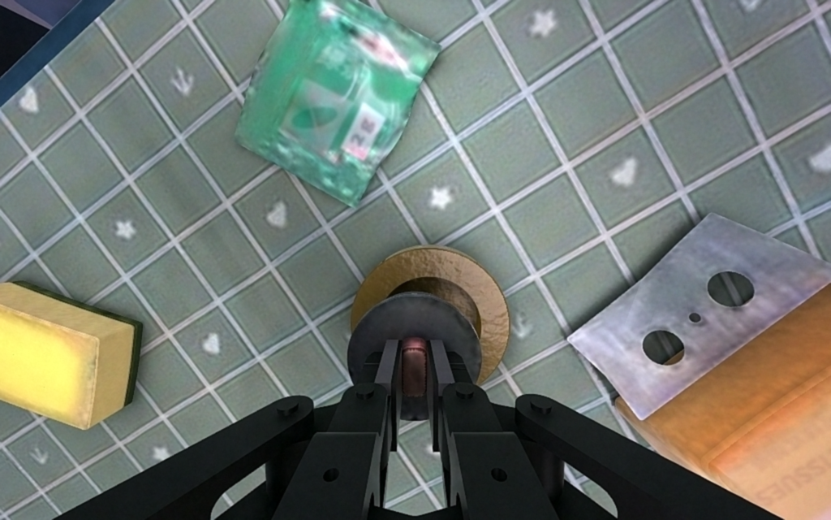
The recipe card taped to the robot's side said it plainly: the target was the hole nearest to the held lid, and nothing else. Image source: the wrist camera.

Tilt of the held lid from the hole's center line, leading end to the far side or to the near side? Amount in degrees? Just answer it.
0 degrees

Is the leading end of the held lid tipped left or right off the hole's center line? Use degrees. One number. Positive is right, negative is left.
-4

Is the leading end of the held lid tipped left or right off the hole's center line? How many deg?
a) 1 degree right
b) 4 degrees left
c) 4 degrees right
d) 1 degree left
b
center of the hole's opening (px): (428, 327)
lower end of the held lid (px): (414, 343)
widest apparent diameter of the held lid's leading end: 108 px
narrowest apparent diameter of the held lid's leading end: 101 px
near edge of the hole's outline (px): (433, 276)
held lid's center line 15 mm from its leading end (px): (414, 358)
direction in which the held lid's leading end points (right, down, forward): [0.00, -0.16, 0.99]
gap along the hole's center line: 23.8 mm
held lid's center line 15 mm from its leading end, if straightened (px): (412, 358)
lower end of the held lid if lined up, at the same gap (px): (428, 345)
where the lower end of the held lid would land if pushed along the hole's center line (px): (417, 325)
